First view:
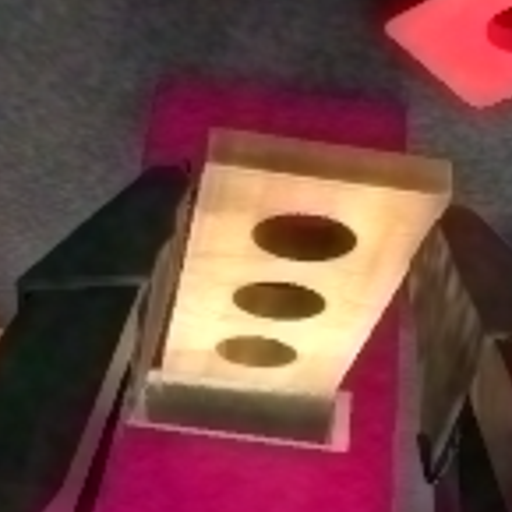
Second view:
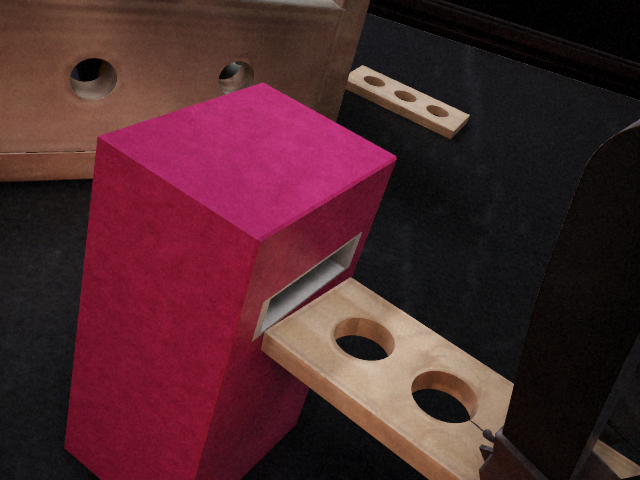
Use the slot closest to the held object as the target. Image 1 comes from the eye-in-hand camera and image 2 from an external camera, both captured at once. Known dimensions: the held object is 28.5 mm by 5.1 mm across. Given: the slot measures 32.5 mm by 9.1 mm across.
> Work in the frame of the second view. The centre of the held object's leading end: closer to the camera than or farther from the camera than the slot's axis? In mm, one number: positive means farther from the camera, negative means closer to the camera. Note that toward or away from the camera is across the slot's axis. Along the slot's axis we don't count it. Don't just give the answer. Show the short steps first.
The second view: leading end at (307, 311), slot at (311, 282)
The first view: leading end at (247, 369), slot at (235, 407)
Let g be the gap along the axis, d the offset away from the second view's camera, and s the offset downward in the second view
s ≈ 5.4 mm
In the second view it looks 2.6 mm out along the axis: 0.95 g + 0.31 d - 0.01 s = 2.6
In the first view it looks 1.8 mm across the axis (right is positive): -0.71 d + 0.71 s = 1.8
Solving: g = 1.9 mm, d = 2.9 mm
Answer: 2.9

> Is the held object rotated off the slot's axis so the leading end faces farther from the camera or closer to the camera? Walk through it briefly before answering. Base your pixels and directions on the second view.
If it were straight, the held object would be seen about 73° from end-on
It's seen about 65° from end-on
Its rear end leans 73 - 65 = 8° closer to the camera, so its leading end points farther from the camera
Answer: Farther
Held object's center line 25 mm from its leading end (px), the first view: (271, 310)
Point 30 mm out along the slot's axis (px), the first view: (239, 321)
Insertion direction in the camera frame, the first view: [-0.01, 0.59, 0.80]
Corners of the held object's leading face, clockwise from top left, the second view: (262, 330), (350, 276), (346, 294), (259, 349)
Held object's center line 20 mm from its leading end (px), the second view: (382, 363)
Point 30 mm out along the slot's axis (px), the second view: (433, 362)
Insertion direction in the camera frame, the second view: [-0.80, -0.50, 0.33]
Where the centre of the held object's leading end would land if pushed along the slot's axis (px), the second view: (300, 306)
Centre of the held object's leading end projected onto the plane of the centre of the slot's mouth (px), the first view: (247, 374)

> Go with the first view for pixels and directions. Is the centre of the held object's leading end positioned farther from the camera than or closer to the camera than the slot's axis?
Farther

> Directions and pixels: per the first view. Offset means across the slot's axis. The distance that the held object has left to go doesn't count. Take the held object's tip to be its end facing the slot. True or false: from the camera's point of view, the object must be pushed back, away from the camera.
False
